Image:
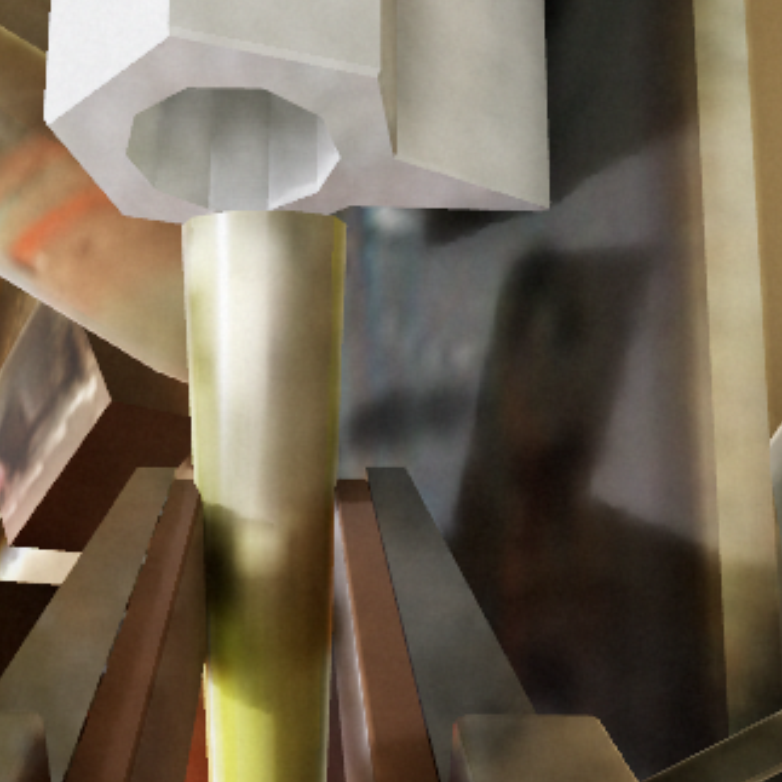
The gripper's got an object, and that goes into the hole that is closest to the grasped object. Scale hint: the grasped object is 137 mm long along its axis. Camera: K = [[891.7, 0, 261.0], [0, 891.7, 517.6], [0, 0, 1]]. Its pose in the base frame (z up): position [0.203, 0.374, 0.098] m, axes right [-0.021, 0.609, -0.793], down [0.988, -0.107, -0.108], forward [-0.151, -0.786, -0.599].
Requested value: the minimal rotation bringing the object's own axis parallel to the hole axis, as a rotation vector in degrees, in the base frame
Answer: [0, -12, 14]
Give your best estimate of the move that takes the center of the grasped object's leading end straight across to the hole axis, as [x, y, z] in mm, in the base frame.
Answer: [0.0, -3.7, 1.0]
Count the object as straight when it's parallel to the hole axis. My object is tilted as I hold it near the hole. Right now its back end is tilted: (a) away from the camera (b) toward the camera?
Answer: a
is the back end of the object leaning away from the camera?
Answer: yes
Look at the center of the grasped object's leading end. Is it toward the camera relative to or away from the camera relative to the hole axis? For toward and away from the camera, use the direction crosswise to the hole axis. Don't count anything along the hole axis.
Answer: toward
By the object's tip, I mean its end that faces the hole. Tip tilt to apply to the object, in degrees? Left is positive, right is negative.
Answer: -2°
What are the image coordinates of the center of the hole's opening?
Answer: (232, 156)
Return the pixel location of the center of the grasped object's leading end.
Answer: (263, 225)
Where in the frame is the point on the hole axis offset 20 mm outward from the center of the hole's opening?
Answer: (226, 367)
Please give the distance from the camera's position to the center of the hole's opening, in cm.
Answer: 8.8 cm
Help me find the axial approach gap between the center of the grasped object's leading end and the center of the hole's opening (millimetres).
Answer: 7.8 mm
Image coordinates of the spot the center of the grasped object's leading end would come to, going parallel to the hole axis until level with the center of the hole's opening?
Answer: (265, 142)
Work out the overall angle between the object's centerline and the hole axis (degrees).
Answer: 19°
